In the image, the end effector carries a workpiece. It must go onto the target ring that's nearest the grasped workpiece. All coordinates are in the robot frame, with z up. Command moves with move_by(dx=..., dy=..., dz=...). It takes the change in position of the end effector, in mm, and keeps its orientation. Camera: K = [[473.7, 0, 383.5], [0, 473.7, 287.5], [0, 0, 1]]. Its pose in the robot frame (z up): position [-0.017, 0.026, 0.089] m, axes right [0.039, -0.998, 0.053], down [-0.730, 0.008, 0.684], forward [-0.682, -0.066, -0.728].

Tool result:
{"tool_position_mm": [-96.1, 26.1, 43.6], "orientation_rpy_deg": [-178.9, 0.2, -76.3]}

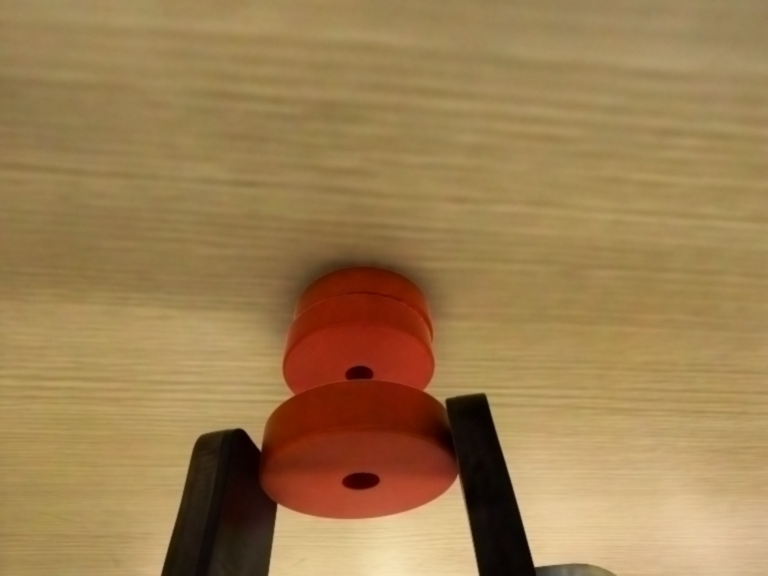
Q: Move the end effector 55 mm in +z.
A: move_by(dx=0.0, dy=0.0, dz=55.0)
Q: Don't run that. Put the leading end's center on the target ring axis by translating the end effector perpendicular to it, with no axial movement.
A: move_by(dx=-9.3, dy=-0.4, dz=0.0)
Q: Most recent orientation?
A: [-178.9, 0.2, -76.3]
